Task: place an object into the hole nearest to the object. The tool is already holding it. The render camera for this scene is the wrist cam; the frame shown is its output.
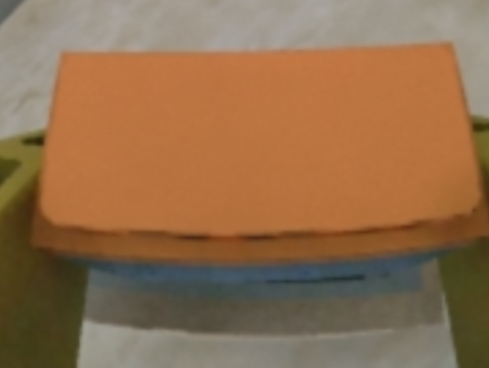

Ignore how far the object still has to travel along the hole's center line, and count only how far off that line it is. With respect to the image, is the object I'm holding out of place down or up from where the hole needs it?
down

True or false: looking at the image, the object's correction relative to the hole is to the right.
False

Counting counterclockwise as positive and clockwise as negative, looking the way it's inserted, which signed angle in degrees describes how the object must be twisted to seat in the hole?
-2°
